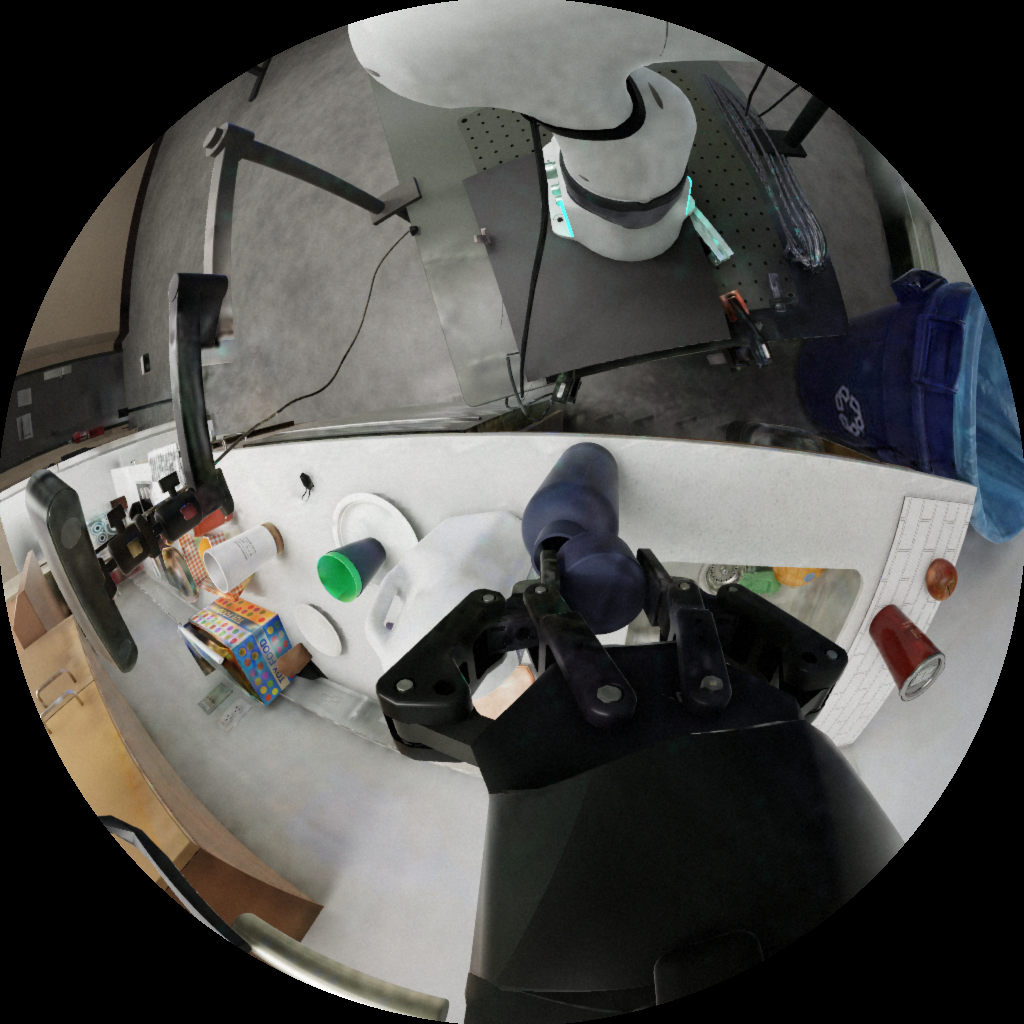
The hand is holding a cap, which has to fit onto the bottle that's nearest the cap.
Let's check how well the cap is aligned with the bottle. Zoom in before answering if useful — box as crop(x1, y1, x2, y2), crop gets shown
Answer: crop(480, 390, 710, 620)
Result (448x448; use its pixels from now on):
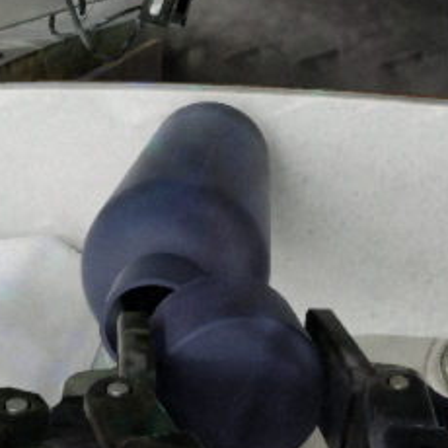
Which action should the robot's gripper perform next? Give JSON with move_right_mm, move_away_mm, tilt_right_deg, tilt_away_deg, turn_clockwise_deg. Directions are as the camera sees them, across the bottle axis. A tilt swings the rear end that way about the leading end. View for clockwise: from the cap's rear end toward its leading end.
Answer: {"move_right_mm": -19.5, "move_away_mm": 18.5, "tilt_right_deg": -12, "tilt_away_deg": 7, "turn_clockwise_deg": 0}
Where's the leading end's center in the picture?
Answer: (220, 349)
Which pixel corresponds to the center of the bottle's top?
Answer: (154, 331)
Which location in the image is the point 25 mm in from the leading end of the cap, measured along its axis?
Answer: (237, 398)
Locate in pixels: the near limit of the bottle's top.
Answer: (166, 280)
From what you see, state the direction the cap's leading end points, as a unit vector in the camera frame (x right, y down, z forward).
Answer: [0.06, -0.29, 0.96]
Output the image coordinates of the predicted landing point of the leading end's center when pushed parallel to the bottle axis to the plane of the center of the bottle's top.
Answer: (228, 294)
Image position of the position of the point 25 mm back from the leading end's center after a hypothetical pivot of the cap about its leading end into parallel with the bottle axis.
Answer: (212, 404)
